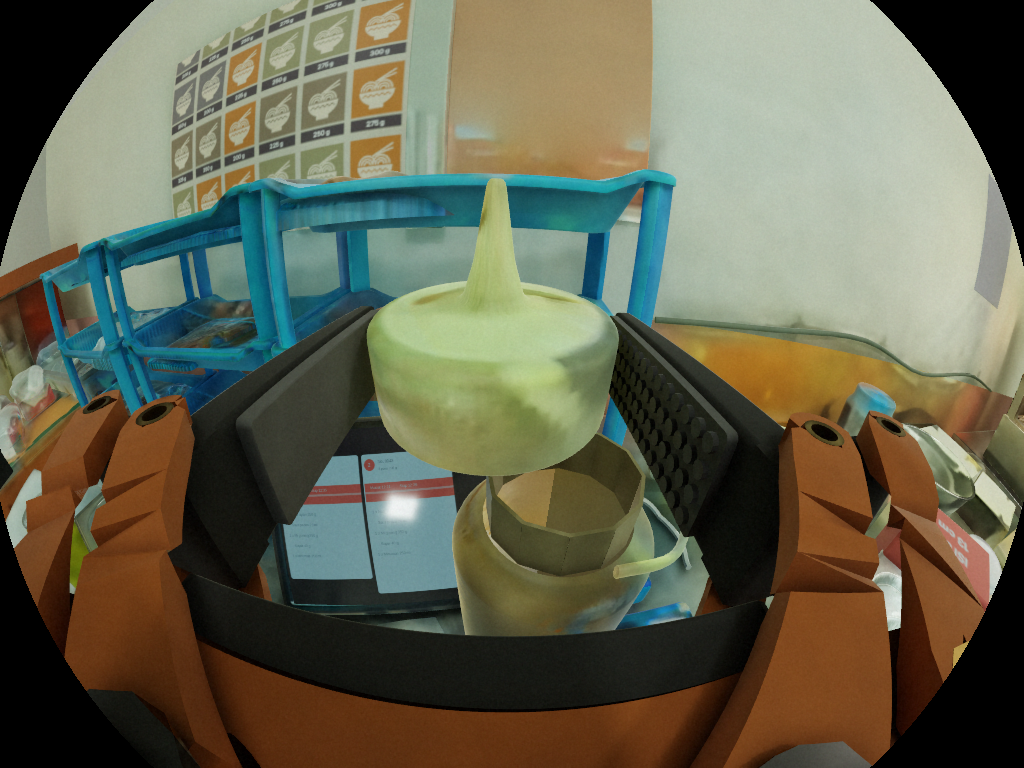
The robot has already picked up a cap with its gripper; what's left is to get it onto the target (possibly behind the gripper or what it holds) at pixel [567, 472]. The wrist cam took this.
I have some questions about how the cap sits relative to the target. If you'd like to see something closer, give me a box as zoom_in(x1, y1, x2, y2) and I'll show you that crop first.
zoom_in(190, 90, 720, 620)
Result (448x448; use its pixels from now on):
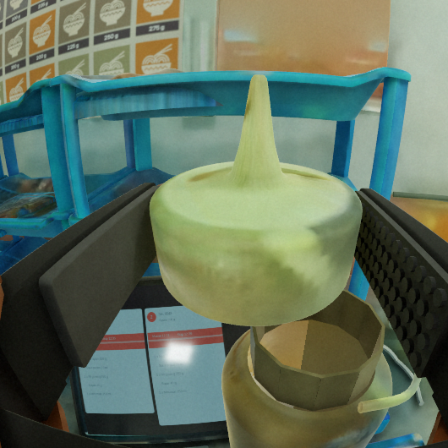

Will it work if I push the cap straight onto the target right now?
No. Swing the cap's upper end 3° to the far side, pivoting on its bottom. Move the cap 26 mm right and 7 mm to the far side. Then guide it straight on.
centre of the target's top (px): (319, 323)
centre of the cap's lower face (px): (255, 258)
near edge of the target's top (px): (319, 377)
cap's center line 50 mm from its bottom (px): (258, 107)
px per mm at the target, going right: 2.4
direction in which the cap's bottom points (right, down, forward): [-0.04, 0.85, 0.53]
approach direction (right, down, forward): [-0.04, 0.87, 0.49]
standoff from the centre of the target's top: 33 mm
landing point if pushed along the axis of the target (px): (254, 328)
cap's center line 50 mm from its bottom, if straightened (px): (259, 107)
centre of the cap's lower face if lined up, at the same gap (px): (331, 255)
